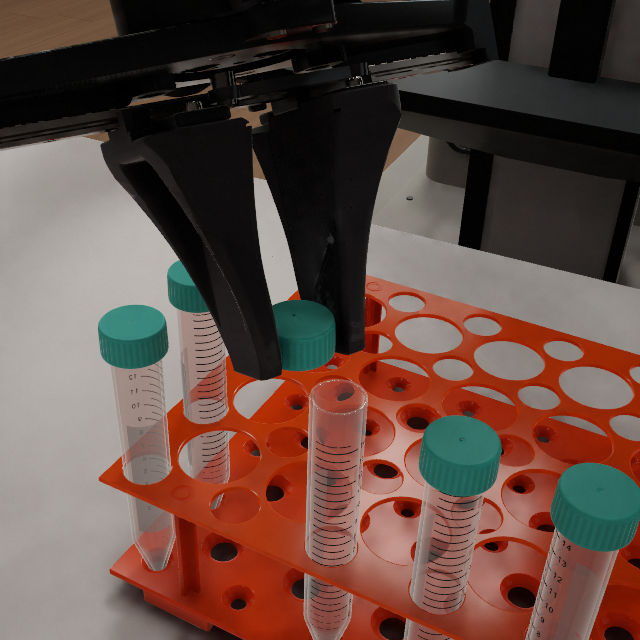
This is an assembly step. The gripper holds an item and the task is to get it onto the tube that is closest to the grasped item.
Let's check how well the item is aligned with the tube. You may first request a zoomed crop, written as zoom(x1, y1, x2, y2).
zoom(180, 260, 400, 480)
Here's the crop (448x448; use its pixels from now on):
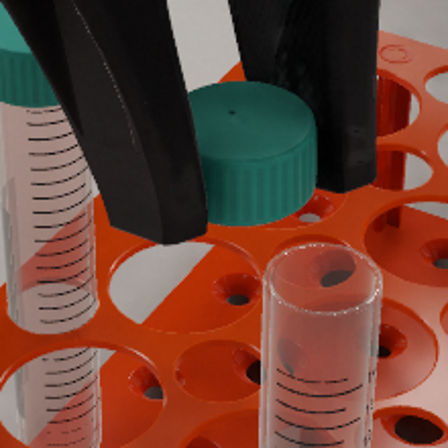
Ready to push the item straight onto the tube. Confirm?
Not yet. Move the item 12 mm right and 9 mm to the near side. Then guide it straight on.
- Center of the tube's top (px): (323, 279)
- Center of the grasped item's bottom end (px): (239, 182)
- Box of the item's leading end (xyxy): [163, 138, 316, 228]
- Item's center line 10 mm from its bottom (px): (239, 122)
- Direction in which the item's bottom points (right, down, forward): [-0.01, 0.83, 0.55]
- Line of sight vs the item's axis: 54 degrees
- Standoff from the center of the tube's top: 9 mm
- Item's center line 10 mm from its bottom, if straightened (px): (241, 123)
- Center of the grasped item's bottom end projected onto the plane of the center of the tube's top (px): (238, 234)
